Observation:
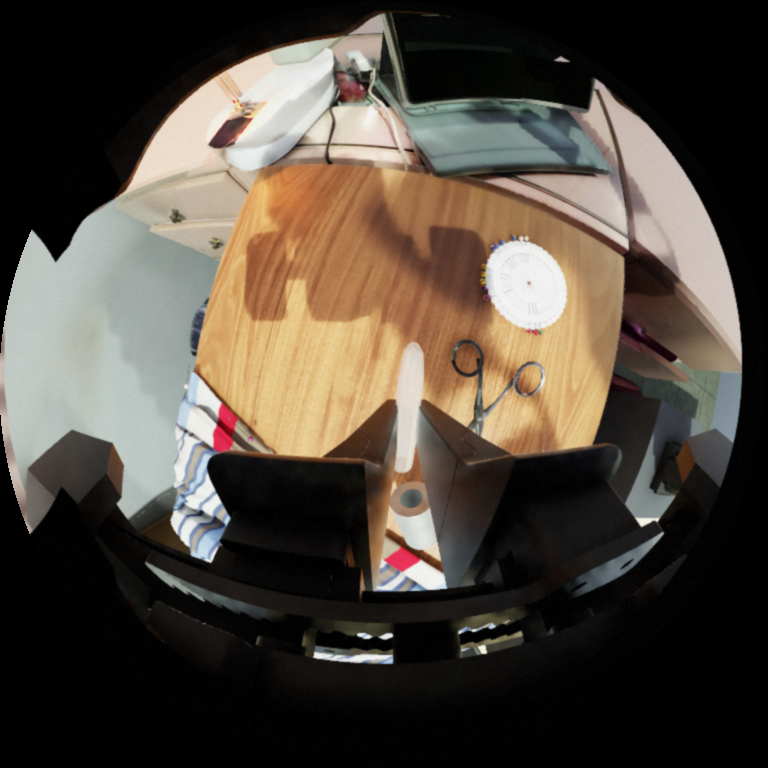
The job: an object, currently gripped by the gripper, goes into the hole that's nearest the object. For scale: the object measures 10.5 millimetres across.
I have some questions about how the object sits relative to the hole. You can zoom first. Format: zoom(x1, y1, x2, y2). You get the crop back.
zoom(330, 370, 470, 510)
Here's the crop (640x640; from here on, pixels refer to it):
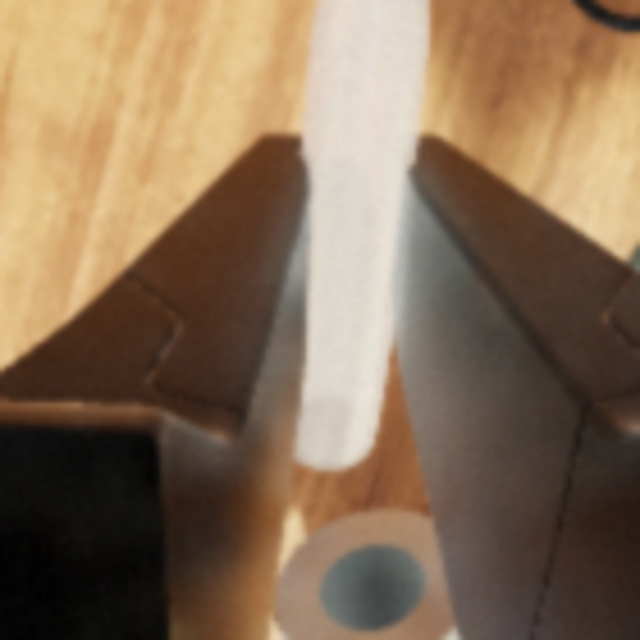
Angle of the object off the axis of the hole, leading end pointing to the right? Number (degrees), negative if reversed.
-12.6
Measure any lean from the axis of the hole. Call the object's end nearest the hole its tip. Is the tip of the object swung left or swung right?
It's swung left.
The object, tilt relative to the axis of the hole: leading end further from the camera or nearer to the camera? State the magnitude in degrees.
12.4 degrees further
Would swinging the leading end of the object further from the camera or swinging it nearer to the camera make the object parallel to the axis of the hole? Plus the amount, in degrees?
12.4 degrees nearer
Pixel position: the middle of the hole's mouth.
(372, 587)
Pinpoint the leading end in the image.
(327, 429)
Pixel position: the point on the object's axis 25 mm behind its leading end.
(344, 283)
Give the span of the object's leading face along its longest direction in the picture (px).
97
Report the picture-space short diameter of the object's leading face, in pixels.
80
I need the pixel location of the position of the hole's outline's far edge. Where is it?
(360, 547)
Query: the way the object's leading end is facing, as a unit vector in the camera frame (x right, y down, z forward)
[-0.01, 0.77, 0.64]
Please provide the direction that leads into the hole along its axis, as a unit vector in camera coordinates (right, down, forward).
[0.24, 0.84, 0.48]
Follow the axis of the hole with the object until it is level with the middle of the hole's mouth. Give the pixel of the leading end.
(375, 586)
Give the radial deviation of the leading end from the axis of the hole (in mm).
0.3
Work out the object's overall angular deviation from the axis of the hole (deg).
17.6
